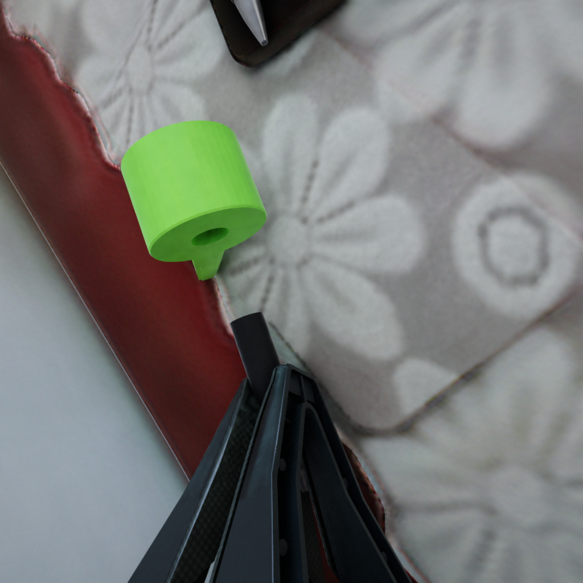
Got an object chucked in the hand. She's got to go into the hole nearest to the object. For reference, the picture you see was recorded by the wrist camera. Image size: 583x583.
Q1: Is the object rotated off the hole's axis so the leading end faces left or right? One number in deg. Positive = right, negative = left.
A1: 1
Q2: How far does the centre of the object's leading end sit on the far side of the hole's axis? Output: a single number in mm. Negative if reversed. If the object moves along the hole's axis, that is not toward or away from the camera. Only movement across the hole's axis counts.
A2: 8.9
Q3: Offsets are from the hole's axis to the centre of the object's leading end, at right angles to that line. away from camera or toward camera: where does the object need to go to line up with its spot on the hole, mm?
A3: toward camera, 8.9 mm
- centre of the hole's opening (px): (210, 236)
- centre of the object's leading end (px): (246, 318)
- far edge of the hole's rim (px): (212, 242)
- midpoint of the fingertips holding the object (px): (274, 384)
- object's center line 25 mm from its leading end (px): (274, 400)
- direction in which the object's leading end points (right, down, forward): [-0.34, -0.92, 0.18]
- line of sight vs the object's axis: 81 degrees
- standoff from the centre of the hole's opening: 24.2 mm
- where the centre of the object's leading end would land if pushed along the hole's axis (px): (218, 244)
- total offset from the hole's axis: 9.1 mm
